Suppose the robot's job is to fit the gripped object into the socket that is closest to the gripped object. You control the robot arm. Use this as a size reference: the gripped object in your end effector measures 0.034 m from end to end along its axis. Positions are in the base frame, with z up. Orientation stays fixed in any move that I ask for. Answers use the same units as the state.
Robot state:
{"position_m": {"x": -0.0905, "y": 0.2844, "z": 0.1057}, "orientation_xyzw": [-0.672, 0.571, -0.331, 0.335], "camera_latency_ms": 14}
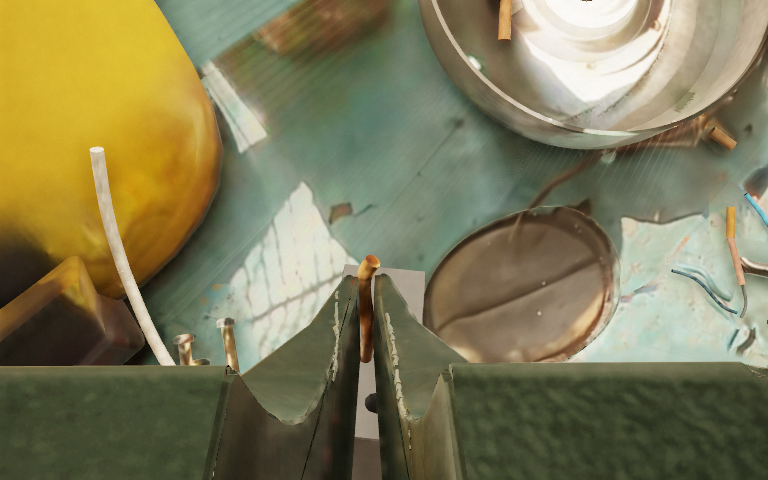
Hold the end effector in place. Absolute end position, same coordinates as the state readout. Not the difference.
{"x": -0.0905, "y": 0.2844, "z": 0.1057}
